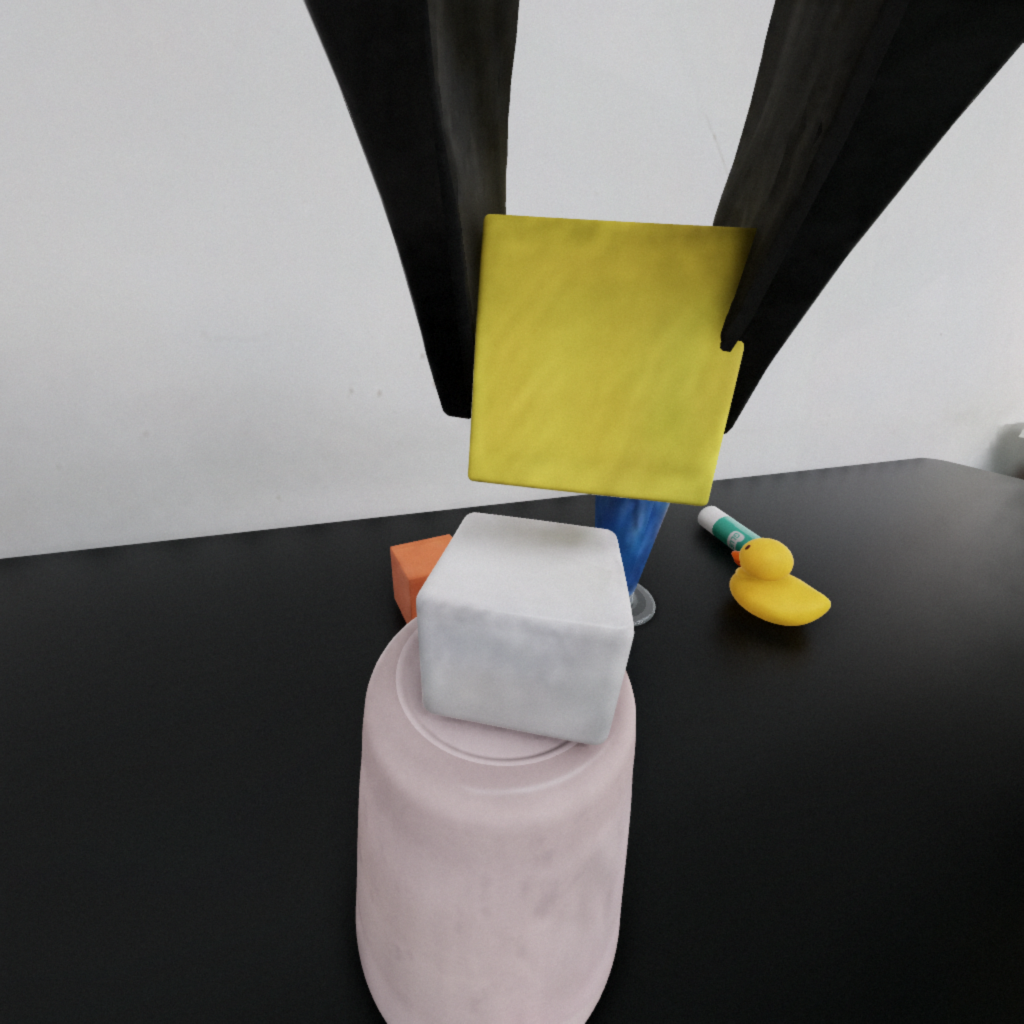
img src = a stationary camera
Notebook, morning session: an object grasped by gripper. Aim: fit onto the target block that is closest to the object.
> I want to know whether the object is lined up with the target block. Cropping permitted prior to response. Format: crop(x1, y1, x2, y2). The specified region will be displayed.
crop(300, 50, 900, 650)
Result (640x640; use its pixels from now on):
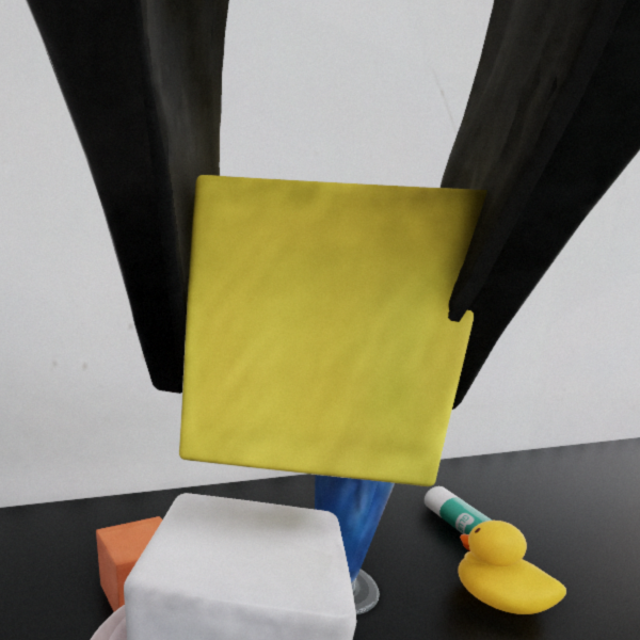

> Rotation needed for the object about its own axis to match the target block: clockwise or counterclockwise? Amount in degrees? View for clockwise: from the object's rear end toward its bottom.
1 degree clockwise

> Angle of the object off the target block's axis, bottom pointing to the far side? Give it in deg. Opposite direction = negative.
-11

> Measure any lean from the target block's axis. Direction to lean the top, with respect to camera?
Toward the camera.

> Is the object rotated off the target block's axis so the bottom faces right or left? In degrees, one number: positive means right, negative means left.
-1

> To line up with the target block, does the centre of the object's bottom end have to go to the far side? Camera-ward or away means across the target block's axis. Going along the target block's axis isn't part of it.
no

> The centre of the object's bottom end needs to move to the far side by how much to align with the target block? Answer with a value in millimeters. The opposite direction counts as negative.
-7.6

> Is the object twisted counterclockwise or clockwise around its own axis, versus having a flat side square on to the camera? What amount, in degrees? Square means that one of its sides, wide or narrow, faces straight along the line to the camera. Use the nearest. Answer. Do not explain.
4 degrees counterclockwise

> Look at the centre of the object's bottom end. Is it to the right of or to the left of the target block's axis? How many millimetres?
6.7 mm right
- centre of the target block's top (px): (248, 537)
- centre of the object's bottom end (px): (298, 455)
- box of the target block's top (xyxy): [121, 488, 358, 615]
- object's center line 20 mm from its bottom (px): (315, 331)
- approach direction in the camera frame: [-0.06, 0.90, 0.43]
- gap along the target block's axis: 12.8 mm
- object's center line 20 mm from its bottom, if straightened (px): (315, 330)
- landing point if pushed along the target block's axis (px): (289, 521)
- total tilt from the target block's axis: 11 degrees
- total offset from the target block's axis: 10.1 mm
